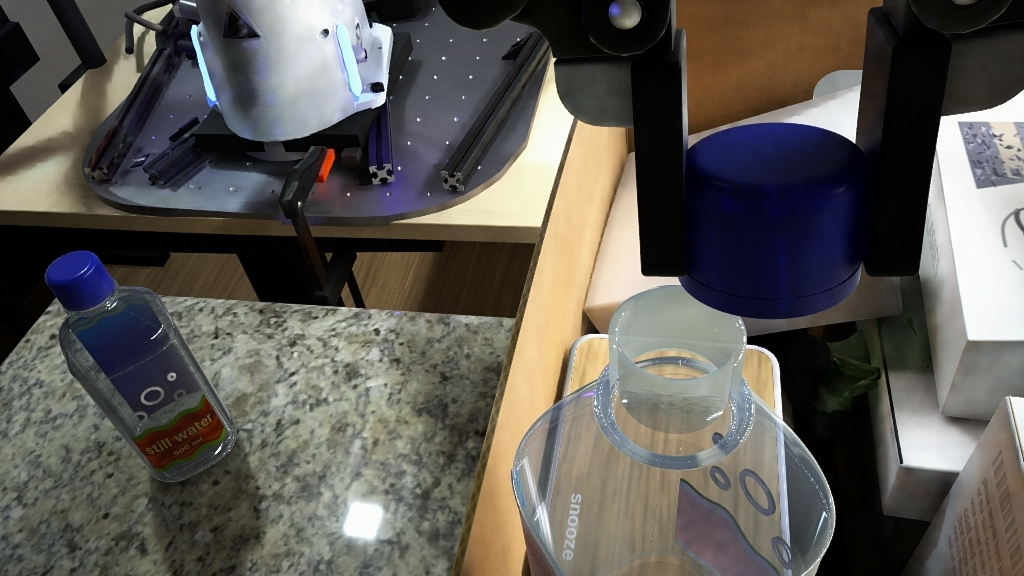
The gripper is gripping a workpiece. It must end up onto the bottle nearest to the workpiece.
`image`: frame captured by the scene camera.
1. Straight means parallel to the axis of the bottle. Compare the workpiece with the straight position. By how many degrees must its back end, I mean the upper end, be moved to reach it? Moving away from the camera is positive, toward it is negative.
-11°

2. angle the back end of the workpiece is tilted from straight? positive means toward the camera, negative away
-11°

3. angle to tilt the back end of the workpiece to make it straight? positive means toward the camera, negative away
+11°

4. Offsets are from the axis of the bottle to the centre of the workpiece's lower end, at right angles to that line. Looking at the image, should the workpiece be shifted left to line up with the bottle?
Yes

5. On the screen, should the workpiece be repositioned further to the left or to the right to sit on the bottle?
It should be repositioned further to the left.

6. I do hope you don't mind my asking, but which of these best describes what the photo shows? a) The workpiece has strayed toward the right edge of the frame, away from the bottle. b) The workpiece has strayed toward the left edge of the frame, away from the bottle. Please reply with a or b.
a

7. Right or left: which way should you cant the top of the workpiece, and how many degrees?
Right, 5 degrees

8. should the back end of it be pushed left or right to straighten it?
right

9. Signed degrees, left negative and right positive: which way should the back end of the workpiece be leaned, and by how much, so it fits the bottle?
+5°

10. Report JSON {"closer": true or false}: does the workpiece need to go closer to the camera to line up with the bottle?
{"closer": true}

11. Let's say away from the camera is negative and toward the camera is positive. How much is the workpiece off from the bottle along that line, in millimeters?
-6.4 mm
